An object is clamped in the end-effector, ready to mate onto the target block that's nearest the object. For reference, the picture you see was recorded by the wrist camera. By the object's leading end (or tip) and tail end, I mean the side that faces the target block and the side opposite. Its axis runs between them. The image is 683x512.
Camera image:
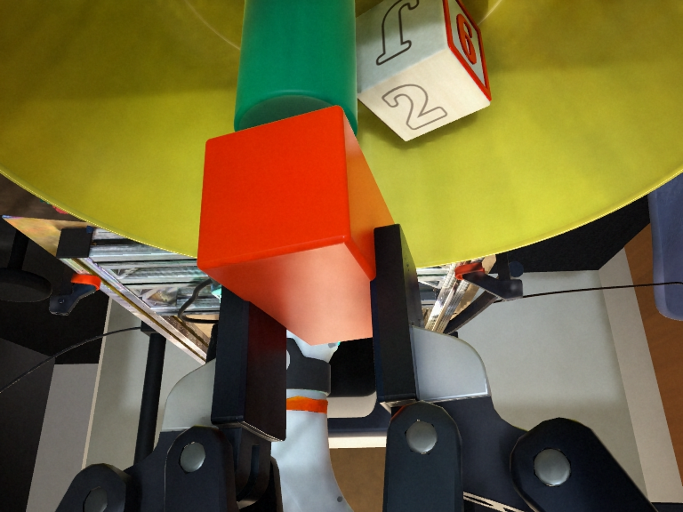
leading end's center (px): [319, 193]
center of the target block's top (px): [296, 134]
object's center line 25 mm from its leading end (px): [324, 288]
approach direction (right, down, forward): [-0.02, -0.92, 0.38]
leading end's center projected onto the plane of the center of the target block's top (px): [319, 163]
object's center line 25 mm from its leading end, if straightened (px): [319, 289]
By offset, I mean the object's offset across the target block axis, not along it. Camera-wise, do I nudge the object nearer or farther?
nearer
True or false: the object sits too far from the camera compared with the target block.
True
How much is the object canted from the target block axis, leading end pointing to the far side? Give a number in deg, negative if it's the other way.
+2
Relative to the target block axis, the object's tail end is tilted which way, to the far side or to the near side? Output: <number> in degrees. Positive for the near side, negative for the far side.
+2
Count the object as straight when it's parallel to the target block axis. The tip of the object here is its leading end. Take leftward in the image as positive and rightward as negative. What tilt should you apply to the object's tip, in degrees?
-2°
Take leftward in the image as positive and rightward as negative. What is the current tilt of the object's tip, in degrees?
2°
